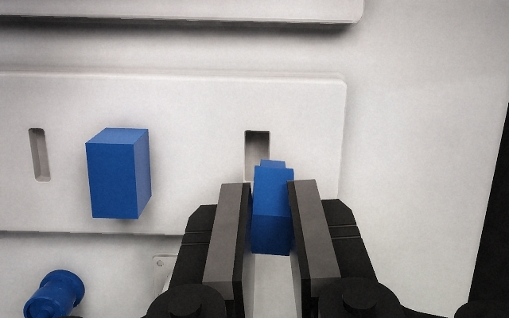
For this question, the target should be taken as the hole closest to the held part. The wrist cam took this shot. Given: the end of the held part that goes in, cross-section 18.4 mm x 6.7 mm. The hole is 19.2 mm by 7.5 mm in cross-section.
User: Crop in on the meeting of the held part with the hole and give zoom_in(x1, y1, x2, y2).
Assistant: zoom_in(200, 100, 360, 260)
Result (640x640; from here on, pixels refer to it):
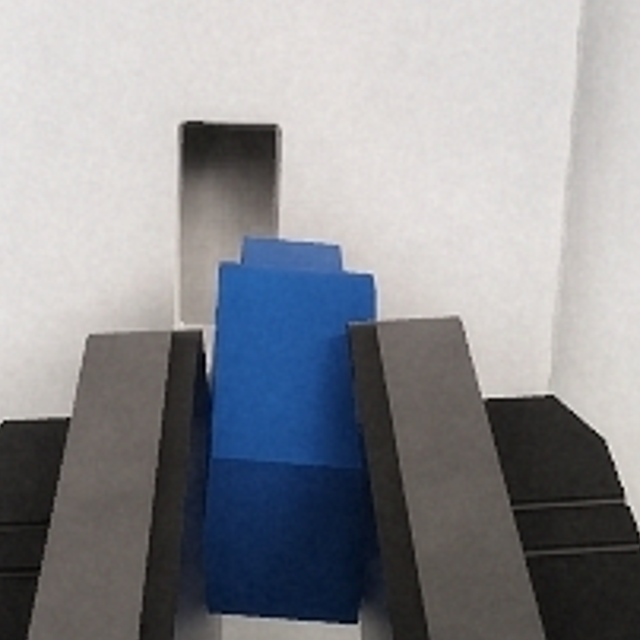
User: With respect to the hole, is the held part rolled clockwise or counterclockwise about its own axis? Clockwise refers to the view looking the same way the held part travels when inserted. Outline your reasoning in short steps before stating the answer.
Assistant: Across its leading end, its midline runs from [231, 362] to [327, 369]
Matched to the hole, that would run from [231, 365] to [327, 366]
So it's rolled about 4° clockwise
=> clockwise
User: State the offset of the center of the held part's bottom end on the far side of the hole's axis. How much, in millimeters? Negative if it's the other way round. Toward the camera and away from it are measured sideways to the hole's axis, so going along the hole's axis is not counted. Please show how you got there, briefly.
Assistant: Leading end at [279, 366], hole at [227, 250]
Gap along the axis ≈ 9.9 mm
Pushed straight in, it lands at [276, 315]
Its miss has a component of 65.2 px farther from the camera
Scale that way ≈ 12.64 px/mm
Offset = 65.2 / 12.64 = 5.2 mm
=> +5.2
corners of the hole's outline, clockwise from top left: [176, 124], [279, 125], [276, 371], [178, 370]
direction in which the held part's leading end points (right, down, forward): [0.02, -0.31, 0.95]
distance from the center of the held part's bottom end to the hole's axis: 6.3 mm
